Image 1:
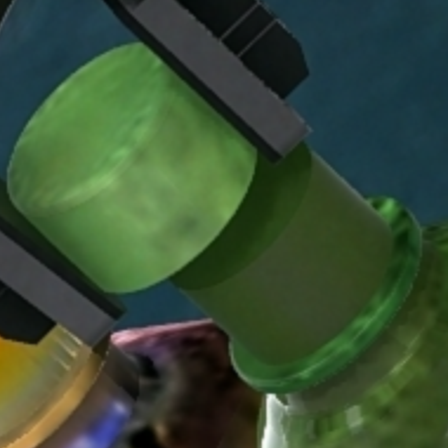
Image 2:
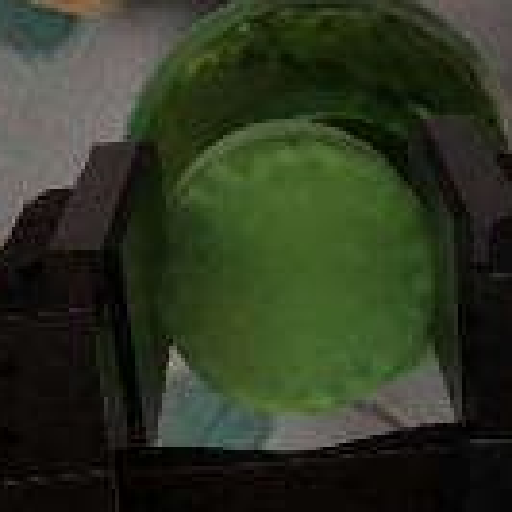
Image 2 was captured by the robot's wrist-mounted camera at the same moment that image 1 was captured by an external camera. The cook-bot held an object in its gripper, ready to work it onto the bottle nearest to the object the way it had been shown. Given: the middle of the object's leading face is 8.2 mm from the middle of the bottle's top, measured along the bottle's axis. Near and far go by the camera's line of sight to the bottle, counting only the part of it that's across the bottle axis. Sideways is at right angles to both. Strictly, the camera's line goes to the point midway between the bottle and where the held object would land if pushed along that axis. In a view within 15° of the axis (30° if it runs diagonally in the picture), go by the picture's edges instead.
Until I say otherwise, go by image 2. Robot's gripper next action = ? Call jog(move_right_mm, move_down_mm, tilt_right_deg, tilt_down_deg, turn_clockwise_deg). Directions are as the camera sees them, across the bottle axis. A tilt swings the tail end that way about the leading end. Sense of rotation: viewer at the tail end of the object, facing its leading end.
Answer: jog(5.3, -1.5, -2, -1, 0)
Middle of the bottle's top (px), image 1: x=237, y=212
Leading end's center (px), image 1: x=171, y=207
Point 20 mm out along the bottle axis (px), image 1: x=139, y=121
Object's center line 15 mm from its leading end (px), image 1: x=99, y=137
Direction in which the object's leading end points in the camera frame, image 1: [0.63, 0.59, 0.50]
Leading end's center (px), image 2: x=290, y=250
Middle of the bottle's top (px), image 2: x=335, y=228
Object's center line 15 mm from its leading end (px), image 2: x=295, y=273
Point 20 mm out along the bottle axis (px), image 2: x=342, y=251
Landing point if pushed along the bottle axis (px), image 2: x=290, y=241
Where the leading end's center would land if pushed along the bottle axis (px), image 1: x=211, y=243
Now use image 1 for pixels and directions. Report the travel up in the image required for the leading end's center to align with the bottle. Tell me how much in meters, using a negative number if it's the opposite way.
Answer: 0.0055
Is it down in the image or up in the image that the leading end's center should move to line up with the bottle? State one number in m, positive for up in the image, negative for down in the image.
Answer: 0.0055
